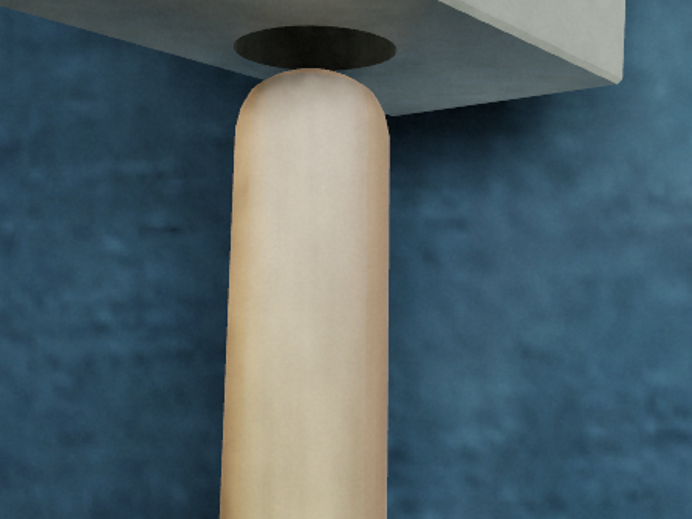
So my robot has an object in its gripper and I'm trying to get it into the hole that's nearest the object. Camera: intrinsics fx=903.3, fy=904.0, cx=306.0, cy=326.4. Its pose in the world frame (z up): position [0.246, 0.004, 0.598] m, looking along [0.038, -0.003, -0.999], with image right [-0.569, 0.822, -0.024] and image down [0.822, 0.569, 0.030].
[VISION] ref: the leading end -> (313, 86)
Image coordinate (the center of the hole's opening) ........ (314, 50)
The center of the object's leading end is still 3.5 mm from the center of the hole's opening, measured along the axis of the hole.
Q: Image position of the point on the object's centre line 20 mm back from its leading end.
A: (304, 289)

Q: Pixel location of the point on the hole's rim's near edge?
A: (315, 25)

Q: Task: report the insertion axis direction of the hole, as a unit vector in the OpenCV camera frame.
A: [0.03, -1.00, -0.03]

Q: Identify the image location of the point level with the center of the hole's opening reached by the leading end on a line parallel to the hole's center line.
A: (314, 50)

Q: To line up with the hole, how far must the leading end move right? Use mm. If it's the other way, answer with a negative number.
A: 0.0

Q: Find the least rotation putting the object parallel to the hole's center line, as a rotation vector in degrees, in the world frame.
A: [-6, 10, 0]

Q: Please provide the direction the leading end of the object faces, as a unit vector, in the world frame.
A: [-0.83, -0.53, -0.20]

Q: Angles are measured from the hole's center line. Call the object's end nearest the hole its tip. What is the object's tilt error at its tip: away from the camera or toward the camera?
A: The tip is off by 11° away from the camera.

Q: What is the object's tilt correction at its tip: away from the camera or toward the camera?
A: The tip needs 11° toward the camera.
